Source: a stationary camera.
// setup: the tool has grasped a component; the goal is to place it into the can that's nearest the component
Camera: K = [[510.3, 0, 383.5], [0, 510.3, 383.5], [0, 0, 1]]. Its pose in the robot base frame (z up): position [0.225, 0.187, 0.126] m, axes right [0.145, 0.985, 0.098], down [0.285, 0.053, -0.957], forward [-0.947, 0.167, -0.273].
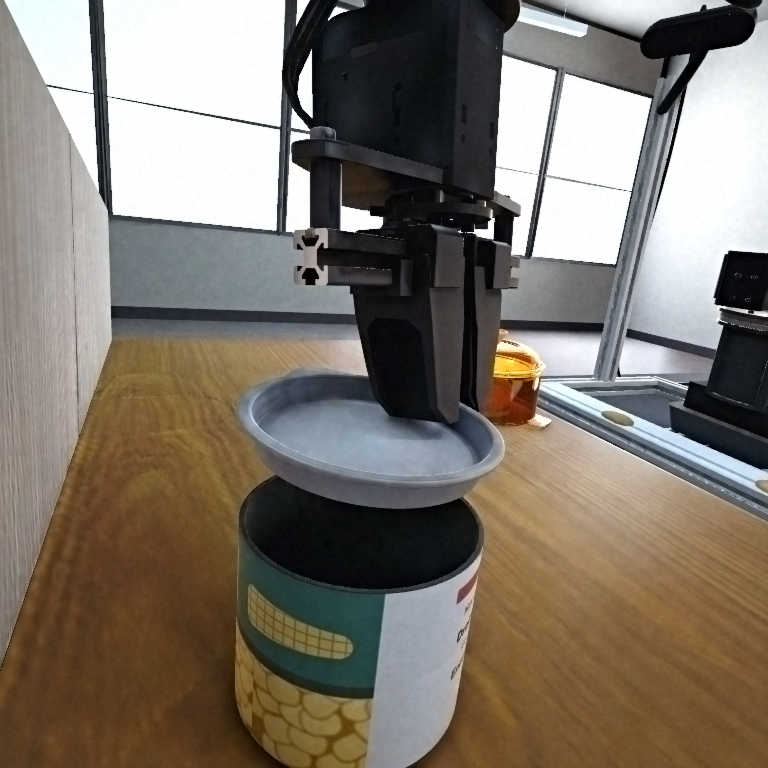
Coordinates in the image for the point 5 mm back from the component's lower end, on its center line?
x=371, y=428
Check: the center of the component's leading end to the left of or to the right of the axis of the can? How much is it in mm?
0 mm
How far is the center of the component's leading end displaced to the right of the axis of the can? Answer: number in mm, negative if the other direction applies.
0
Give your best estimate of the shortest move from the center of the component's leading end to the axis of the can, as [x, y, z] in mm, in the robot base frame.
[-0.1, 0.4, 0.0]
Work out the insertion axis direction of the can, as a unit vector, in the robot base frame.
[0.00, 0.00, -1.00]
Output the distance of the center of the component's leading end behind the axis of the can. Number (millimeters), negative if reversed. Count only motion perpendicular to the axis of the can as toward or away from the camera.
0
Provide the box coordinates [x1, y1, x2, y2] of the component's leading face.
[251, 402, 482, 509]
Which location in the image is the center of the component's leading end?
x=368, y=445
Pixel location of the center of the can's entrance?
x=363, y=512
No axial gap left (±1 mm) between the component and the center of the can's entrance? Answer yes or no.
No
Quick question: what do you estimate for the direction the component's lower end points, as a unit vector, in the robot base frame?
[-0.04, -0.06, -1.00]
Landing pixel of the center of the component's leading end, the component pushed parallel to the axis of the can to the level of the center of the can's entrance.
x=362, y=512
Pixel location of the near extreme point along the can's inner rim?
x=356, y=588
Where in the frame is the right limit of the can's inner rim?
x=477, y=523
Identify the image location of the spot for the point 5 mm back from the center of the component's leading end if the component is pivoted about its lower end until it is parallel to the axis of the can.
x=370, y=427
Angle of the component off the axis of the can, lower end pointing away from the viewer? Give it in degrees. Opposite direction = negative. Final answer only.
2
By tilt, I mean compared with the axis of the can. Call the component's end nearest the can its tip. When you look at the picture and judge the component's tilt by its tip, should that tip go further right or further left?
The tip should go further right.
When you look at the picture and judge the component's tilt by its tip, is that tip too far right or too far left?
The tip is too far left.
